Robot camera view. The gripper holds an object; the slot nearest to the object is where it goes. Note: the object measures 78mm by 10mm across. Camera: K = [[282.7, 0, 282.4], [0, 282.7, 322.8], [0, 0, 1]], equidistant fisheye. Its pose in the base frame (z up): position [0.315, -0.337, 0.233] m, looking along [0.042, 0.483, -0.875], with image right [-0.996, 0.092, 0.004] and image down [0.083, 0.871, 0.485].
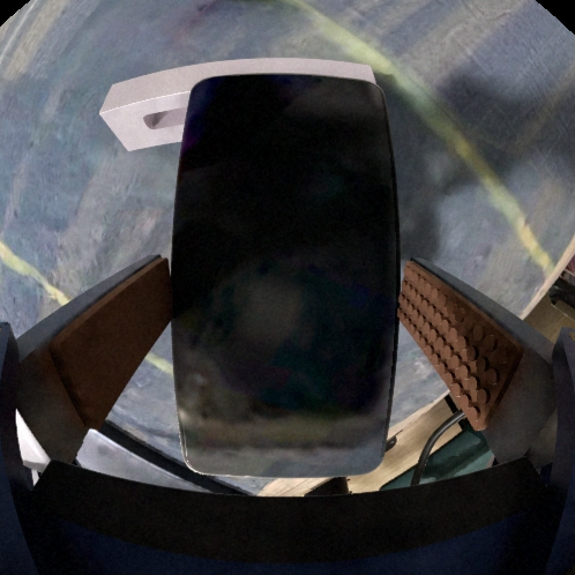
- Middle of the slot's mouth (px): (221, 111)
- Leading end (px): (288, 77)
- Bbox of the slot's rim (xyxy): [143, 99, 306, 128]
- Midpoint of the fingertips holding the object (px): (285, 274)
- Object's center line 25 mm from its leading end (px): (287, 122)
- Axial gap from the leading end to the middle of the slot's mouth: 3.1 mm
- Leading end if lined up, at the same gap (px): (220, 115)
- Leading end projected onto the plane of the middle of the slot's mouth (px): (288, 73)
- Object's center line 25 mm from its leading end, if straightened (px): (289, 116)
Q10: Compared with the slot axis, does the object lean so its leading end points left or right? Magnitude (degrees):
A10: 1 deg left
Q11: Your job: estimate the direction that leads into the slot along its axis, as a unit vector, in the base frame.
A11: [-0.08, -0.84, -0.54]
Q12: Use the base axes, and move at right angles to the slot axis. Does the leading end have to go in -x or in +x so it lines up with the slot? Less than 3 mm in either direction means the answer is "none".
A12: +x
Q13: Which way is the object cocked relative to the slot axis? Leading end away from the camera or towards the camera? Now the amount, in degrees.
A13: 9 deg towards
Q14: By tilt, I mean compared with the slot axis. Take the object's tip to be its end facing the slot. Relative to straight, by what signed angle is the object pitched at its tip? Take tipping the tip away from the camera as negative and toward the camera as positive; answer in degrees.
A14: +9°
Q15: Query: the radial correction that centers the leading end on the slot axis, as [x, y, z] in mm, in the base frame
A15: [32.1, 9.0, -18.8]
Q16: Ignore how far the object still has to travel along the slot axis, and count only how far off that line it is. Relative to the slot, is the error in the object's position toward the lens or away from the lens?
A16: Toward the lens
